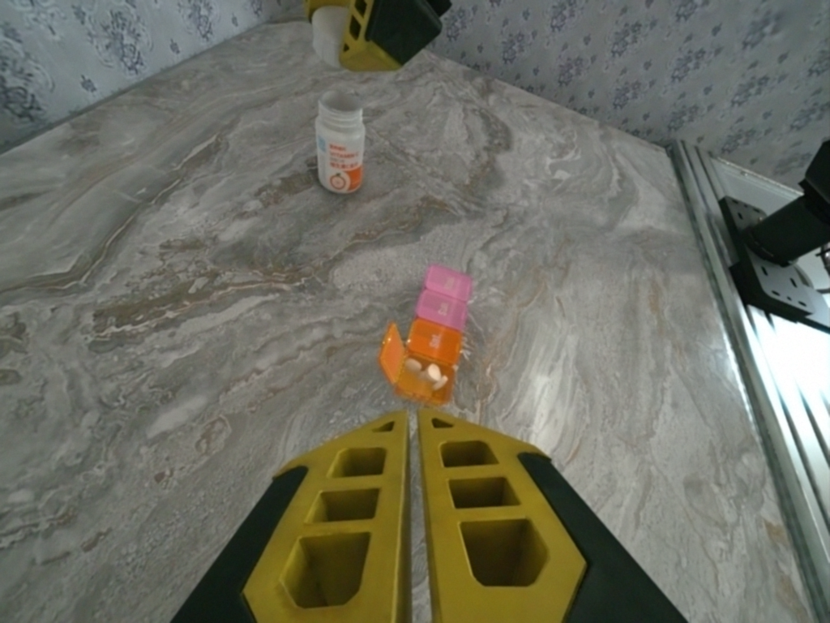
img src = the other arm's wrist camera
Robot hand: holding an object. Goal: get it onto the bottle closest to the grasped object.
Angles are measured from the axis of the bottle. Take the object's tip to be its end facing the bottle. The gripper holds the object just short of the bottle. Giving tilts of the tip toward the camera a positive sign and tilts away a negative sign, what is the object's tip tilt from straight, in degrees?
-11°
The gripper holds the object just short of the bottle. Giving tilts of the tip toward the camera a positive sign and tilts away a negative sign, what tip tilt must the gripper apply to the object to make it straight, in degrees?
+11°
